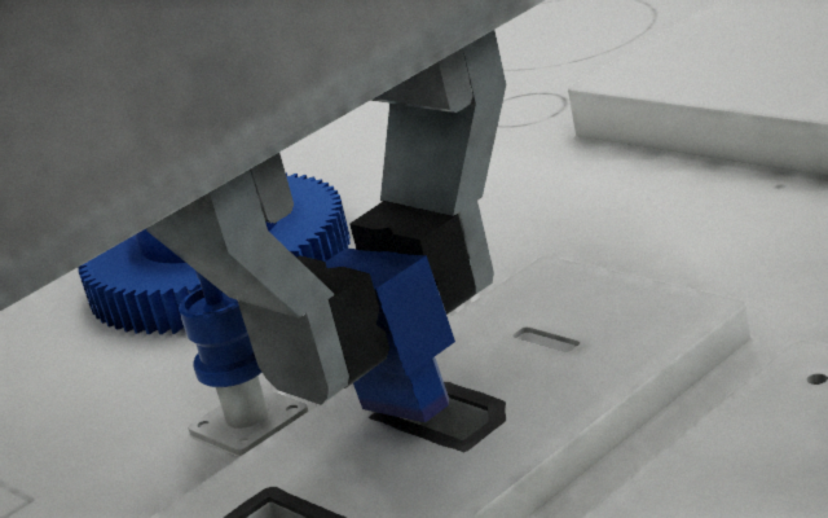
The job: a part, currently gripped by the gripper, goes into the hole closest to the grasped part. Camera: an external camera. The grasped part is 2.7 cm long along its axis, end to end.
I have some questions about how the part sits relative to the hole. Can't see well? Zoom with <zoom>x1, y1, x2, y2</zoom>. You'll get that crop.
<zoom>260, 238, 540, 518</zoom>
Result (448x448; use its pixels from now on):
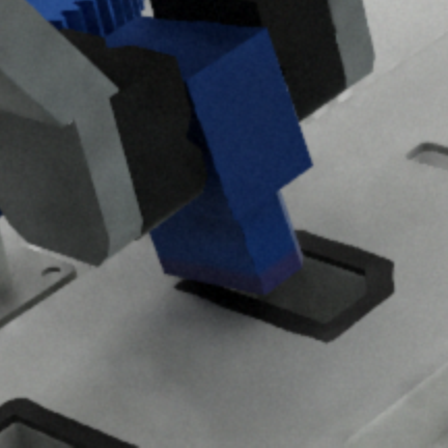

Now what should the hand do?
Tilt the part's top 5° right and 5° to the near side, pivoting on its leading end. Shift the part 5.8 mm right and 1.2 mm to the near side. Then push it straight in.

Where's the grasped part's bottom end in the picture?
[238, 266]

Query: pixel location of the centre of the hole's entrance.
[296, 279]

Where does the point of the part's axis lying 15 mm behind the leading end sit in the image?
[195, 145]

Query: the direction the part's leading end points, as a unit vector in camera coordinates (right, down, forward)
[0.30, 0.89, 0.34]

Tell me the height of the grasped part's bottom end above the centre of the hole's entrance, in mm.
2.6

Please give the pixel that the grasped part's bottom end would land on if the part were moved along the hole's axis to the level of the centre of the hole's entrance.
[243, 286]
